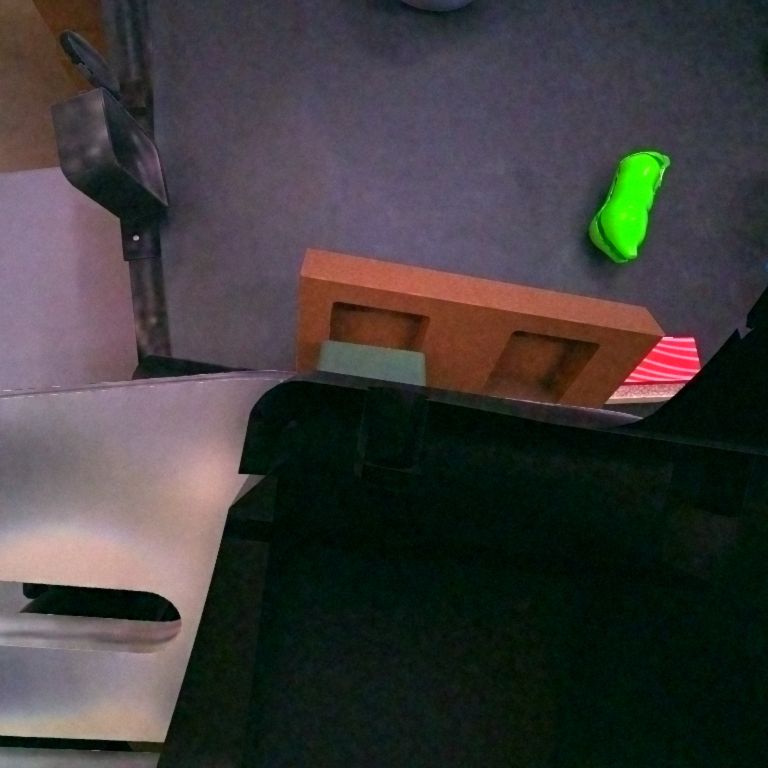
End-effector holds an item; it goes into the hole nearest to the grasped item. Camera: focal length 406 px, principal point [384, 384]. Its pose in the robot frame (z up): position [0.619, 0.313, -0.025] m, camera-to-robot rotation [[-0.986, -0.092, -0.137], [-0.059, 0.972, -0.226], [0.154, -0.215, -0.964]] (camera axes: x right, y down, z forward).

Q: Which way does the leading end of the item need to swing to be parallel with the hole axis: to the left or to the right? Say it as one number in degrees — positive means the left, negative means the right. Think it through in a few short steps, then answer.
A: Leading end at [368, 378]
10 mm back along its center line: [366, 399]
If it were straight, that would be at [367, 397]
The difference has a component of 0.6 px to the left
At about 2.69 px/mm, that's 0.6 / 2.69 = 0.2 mm
Its back end leans asin(0.2 / 10) = 1° that way, so its leading end points to the right
Answer: 1
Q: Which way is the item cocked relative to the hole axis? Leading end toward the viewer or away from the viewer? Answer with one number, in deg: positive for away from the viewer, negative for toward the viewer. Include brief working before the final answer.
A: Leading end at [368, 378]
10 mm back along its center line: [366, 399]
If it were straight, that would be at [367, 397]
The difference has a component of 1.8 px away from the viewer
At about 1.79 px/mm, that's 1.8 / 1.79 = 1.0 mm
Its back end leans asin(1.0 / 10) = 6° that way, so its leading end points toward the viewer
Answer: -6
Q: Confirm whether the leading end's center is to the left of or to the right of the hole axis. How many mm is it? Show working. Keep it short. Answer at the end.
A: Leading end at [368, 378], hole at [374, 346]
Gap along the axis ≈ 16.6 mm
Pushed straight in, it lands at [369, 349]
Its miss has a component of 4.4 px to the left
Scale that way ≈ 2.41 px/mm
Offset = 4.4 / 2.41 = 1.8 mm
Answer: Left, 1.8 mm
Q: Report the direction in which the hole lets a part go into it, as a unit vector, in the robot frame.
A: [-0.04, -0.86, -0.51]
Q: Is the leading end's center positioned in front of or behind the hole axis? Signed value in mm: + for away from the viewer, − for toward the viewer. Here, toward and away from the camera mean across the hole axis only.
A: 1.9
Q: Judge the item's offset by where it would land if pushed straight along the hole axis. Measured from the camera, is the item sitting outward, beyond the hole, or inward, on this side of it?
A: Outward
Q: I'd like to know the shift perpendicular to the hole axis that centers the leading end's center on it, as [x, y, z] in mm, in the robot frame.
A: [-1.6, -1.0, 1.9]
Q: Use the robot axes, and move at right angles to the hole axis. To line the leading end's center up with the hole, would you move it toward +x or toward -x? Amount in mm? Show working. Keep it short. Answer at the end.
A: Move to the right ≈ 1.8 mm, along [-0.99, -0.02, 0.11]
Move away from the viewer ≈ -1.9 mm, along [-0.11, 0.51, -0.85]
x: 1.8 × -0.99 + -1.9 × -0.11 = -1.6 mm
Answer: -x, 1.6 mm
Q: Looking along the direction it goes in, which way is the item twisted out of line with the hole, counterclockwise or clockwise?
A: It's twisted 2° counterclockwise out of line.
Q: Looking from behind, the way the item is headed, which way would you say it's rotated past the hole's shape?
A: Counterclockwise.
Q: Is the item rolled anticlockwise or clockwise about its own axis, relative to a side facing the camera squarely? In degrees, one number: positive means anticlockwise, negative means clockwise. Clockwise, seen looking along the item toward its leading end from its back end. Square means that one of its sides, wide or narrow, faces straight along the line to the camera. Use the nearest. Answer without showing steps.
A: -4
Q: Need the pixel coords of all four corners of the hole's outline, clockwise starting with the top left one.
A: [332, 300], [431, 316], [408, 384], [324, 372]
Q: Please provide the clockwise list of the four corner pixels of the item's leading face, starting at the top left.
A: [321, 338], [426, 352], [406, 410], [319, 400]
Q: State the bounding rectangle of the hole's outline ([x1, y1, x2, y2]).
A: [324, 300, 431, 384]
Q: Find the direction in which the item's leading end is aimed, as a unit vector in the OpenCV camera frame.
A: [0.04, -0.79, 0.62]
